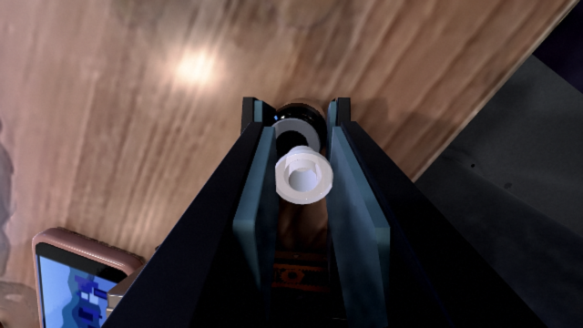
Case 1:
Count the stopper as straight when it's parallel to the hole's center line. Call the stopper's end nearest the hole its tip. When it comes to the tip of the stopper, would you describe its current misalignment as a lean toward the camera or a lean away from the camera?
Toward

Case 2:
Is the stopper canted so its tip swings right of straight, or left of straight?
Left

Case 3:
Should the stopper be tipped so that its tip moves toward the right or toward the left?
Its tip should move toward the right.

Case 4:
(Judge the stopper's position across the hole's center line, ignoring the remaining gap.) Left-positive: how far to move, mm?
4 mm

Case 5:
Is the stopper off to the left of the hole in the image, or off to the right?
It's off to the right.

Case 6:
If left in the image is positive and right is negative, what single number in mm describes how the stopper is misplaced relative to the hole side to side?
-4 mm

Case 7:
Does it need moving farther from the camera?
No.

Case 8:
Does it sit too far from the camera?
Yes.
